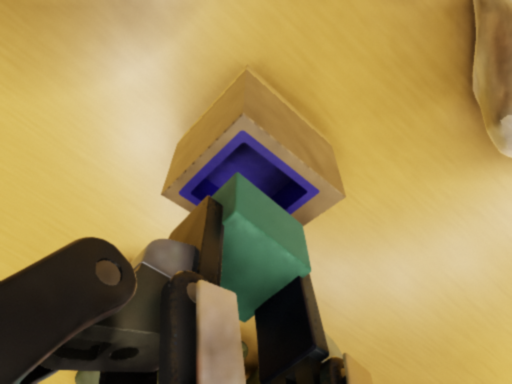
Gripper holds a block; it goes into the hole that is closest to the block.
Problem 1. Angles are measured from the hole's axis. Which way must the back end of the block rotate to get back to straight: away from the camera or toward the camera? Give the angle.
Away from the camera, 11°

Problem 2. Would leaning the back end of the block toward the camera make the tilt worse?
Yes

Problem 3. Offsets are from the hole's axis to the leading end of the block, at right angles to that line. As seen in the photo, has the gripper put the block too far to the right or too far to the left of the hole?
It has put it too far to the left.

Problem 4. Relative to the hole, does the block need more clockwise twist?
No.

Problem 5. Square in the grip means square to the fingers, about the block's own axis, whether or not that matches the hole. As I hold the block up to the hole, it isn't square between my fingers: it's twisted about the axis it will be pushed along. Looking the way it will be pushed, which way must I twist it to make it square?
Counterclockwise

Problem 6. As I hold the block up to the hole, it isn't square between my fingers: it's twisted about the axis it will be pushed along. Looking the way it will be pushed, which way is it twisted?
Clockwise

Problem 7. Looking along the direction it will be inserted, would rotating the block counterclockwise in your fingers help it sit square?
Yes

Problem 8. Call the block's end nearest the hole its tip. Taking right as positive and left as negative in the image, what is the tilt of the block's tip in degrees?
-3°

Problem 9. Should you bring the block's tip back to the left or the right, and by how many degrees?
The right, 3°

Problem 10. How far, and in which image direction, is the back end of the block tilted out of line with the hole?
3° to the right
